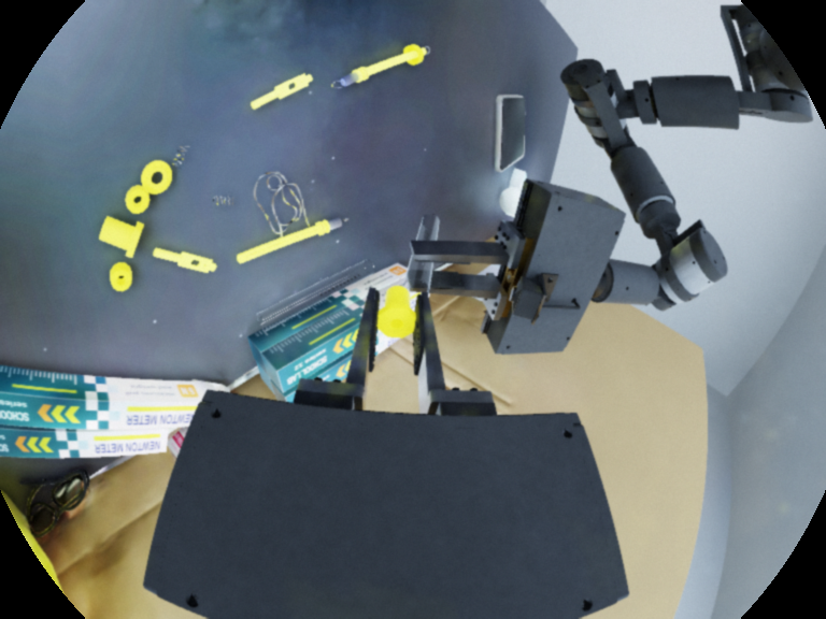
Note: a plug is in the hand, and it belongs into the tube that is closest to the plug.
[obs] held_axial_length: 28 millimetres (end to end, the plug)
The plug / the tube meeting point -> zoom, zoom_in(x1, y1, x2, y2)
zoom_in(350, 240, 460, 350)
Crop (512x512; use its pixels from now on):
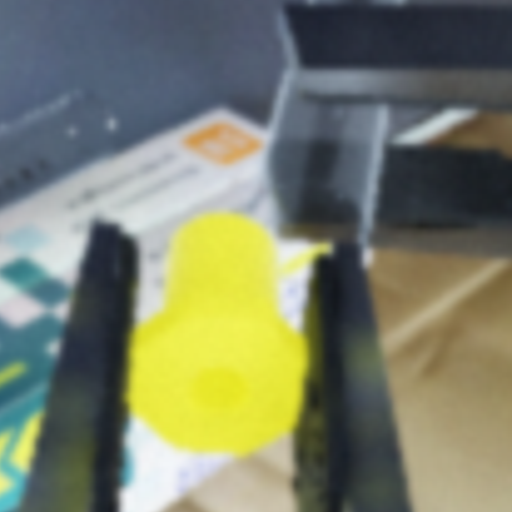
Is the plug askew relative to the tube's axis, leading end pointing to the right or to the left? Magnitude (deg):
left, 9°
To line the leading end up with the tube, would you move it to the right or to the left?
right
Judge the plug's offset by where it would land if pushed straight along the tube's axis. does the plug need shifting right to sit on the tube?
yes
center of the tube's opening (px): (304, 235)
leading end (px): (222, 256)
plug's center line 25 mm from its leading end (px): (218, 372)
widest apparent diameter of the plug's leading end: 112 px
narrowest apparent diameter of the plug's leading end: 89 px
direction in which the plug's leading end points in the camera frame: [-0.02, -0.64, 0.77]
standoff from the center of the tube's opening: 9.4 mm
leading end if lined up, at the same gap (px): (297, 270)
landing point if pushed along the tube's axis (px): (233, 222)
